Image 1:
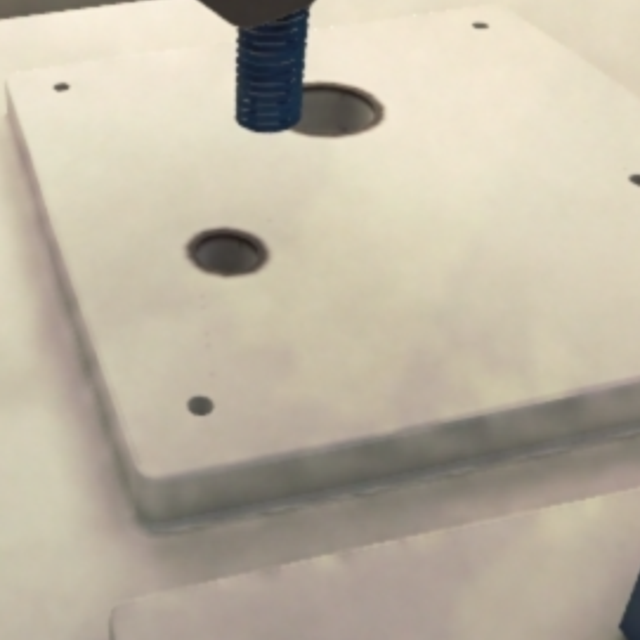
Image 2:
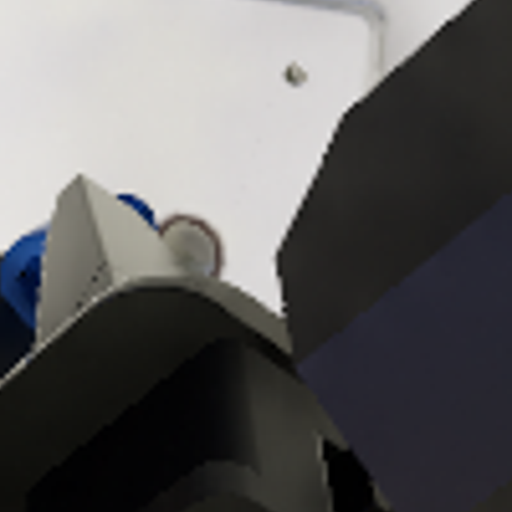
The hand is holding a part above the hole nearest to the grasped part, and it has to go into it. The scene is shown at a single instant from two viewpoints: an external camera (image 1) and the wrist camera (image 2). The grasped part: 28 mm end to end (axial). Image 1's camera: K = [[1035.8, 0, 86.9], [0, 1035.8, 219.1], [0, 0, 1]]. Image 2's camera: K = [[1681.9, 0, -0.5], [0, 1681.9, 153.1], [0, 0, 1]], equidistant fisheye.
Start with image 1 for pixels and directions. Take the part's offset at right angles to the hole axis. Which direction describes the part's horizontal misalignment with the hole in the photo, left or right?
Right

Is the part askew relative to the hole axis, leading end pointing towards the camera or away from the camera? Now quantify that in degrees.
Away, 1°

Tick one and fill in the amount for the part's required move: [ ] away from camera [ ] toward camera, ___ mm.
Away from camera, 13.2 mm

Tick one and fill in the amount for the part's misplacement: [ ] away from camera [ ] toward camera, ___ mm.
Toward camera, 13.2 mm
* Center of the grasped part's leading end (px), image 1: [267, 119]
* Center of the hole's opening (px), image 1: [226, 251]
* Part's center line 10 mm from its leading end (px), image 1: [273, 45]
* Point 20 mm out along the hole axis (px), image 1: [230, 136]
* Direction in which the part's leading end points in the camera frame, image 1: [0.04, 0.82, 0.58]
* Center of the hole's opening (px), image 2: [187, 253]
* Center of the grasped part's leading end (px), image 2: [129, 221]
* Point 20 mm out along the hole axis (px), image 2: [143, 295]
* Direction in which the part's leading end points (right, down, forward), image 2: [0.42, -0.22, 0.88]
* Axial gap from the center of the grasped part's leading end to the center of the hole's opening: 30.1 mm
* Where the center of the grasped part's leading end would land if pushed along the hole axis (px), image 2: [197, 165]
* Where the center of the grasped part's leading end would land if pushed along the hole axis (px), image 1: [257, 308]
